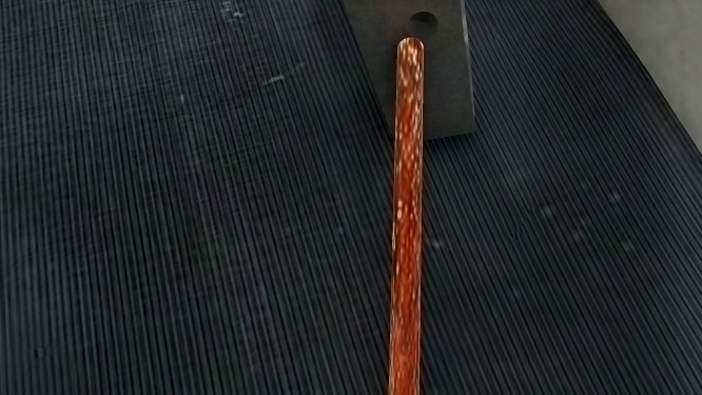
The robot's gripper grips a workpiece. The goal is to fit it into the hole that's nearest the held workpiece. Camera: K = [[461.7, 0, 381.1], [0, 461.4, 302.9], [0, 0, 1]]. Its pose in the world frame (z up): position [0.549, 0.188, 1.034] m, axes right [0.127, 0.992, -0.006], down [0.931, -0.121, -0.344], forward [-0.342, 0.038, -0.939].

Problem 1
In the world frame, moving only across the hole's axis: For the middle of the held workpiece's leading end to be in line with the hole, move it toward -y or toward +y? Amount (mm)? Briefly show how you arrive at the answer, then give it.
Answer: Move to the right ≈ 4.1 mm, along [0.14, 0.99, 0.08]
Move further from the camera ≈ -1.6 mm, along [0.01, 0.08, -1.00]
y: 4.1 × 0.99 + -1.6 × 0.08 = 3.9 mm
=> +y, 3.9 mm
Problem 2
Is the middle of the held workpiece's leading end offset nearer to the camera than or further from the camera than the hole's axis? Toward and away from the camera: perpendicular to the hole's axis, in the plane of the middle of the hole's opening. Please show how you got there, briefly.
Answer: Leading end at [410, 46], hole at [422, 26]
Gap along the axis ≈ 7.0 mm
Pushed straight in, it lands at [410, 31]
Its miss has a component of 4.4 px further from the camera
Scale that way ≈ 2.68 px/mm
Offset = 4.4 / 2.68 = 1.6 mm
=> Further
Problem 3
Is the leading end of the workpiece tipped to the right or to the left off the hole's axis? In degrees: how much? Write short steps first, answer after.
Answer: Leading end at [410, 46]
50 mm back along its center line: [407, 185]
If it were straight, that would be at [411, 173]
The difference has a component of 4.4 px to the left
At about 3.32 px/mm, that's 4.4 / 3.32 = 1.3 mm
Its rear end leans asin(1.3 / 50) = 1° that way, so its leading end points to the right
=> Right, 1 degree
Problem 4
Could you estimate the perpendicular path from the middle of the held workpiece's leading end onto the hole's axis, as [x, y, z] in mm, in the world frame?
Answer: [0.6, 3.9, 1.9]
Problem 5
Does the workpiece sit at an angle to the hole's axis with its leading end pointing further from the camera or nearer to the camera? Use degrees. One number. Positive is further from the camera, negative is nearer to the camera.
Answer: -8
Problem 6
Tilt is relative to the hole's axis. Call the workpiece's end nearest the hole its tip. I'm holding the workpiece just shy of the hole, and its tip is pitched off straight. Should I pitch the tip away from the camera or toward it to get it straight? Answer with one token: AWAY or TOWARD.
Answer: AWAY
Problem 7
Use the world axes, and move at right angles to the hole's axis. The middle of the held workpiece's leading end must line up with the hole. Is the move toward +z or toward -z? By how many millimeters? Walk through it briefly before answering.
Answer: Move to the right ≈ 4.1 mm, along [0.14, 0.99, 0.08]
Move further from the camera ≈ -1.6 mm, along [0.01, 0.08, -1.00]
z: 4.1 × 0.08 + -1.6 × -1.0 = 1.9 mm
=> +z, 1.9 mm
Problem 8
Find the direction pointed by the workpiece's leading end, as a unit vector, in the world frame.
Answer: [-0.98, 0.16, 0.14]
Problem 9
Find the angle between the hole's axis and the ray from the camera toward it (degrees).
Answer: 39 degrees
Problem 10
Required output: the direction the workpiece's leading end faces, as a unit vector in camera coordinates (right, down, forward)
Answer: [0.03, -0.98, 0.21]
